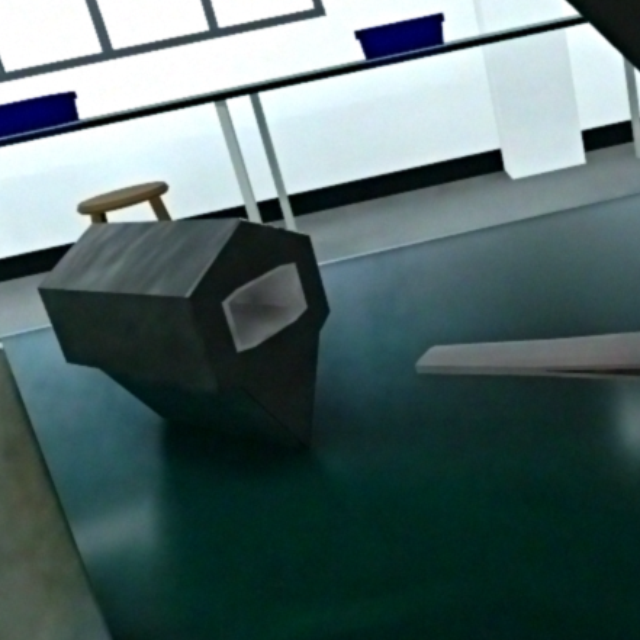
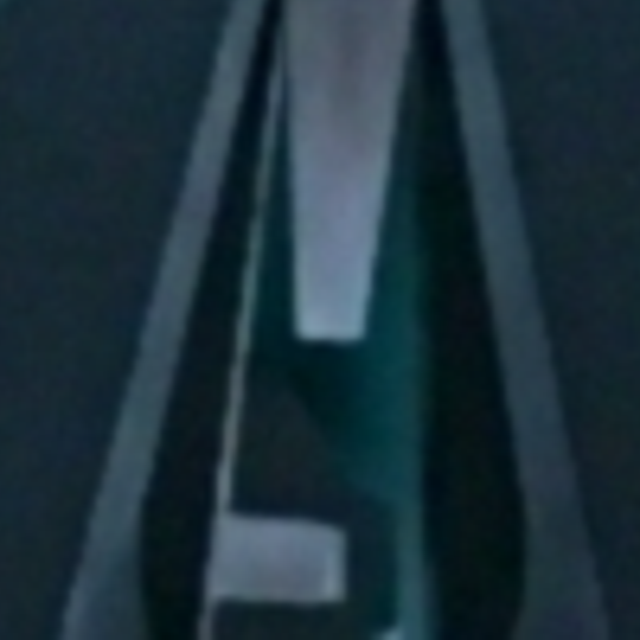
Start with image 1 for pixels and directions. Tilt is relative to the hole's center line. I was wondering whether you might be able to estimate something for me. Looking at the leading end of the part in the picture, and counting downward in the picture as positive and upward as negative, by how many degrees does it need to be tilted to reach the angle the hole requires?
-6°

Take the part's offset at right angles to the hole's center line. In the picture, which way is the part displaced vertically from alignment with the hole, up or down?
Down

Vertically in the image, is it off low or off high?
Low

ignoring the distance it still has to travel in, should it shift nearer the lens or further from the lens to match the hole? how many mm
further from the lens, 1 mm

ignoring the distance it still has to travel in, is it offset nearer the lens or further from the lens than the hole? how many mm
nearer the lens, 1 mm

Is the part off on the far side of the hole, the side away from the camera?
No
